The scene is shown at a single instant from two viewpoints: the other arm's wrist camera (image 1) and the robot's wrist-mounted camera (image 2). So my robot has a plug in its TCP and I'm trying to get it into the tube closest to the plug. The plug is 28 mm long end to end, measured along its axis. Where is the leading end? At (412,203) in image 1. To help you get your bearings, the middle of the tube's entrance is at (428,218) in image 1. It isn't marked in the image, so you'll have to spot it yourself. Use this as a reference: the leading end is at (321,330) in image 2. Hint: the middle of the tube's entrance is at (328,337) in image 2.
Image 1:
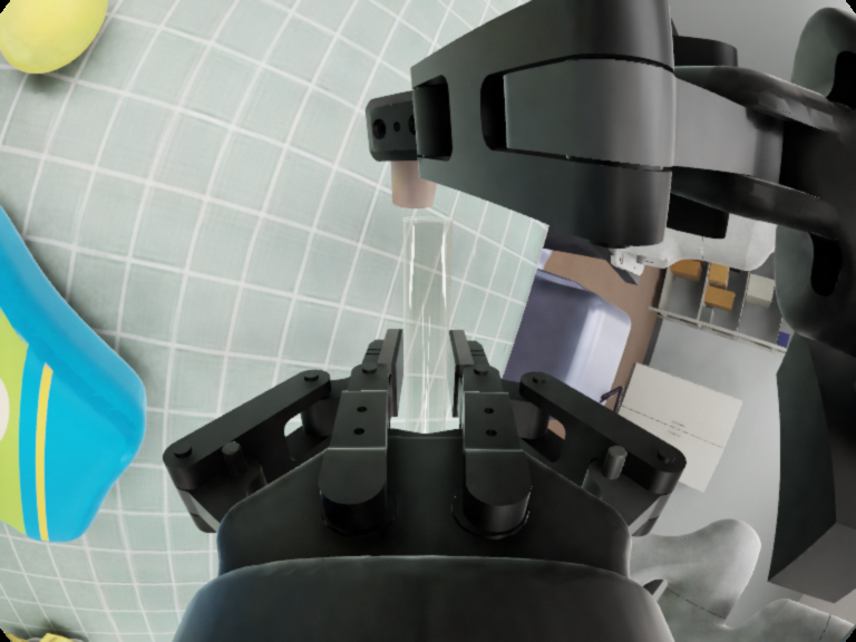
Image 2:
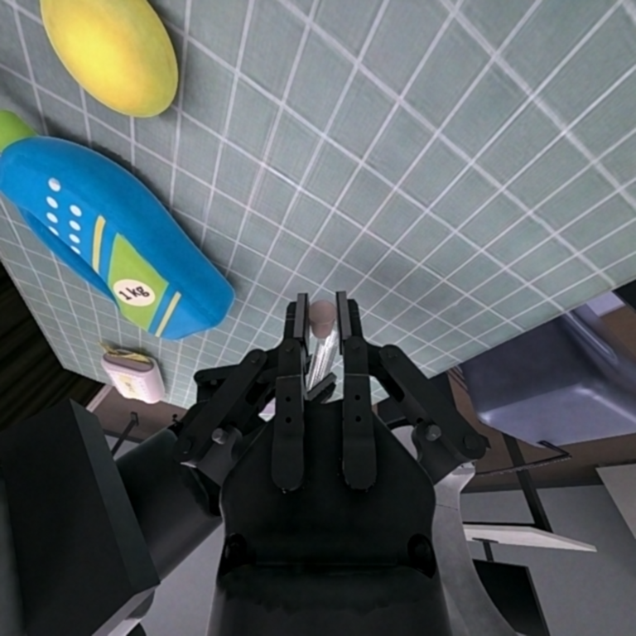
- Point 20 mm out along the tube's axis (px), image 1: (428,166)
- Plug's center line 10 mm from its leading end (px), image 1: (414,178)
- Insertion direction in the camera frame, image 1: [-0.01, 0.94, 0.33]
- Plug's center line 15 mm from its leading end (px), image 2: (322,320)
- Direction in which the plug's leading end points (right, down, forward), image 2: [0.00, 0.51, 0.86]
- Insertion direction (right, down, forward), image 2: [-0.13, 0.66, 0.74]
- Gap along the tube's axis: 5 mm
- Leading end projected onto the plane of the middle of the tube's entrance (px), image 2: (320,334)
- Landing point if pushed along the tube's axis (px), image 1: (412,218)
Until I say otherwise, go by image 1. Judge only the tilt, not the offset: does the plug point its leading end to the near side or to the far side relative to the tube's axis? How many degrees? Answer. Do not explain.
Far side, 13°
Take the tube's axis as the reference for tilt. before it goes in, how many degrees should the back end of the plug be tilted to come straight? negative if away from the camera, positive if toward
-13°
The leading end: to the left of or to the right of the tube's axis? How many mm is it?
Left, 6 mm
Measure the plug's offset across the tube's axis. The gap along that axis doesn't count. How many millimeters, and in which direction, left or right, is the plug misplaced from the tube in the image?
6 mm, left
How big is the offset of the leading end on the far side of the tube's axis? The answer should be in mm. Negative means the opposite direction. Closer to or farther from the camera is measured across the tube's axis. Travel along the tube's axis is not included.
-3
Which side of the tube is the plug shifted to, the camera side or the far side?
The camera side, 3 mm.
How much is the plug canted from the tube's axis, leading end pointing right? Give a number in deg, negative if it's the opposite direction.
-3
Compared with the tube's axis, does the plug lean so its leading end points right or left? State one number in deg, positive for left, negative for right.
3
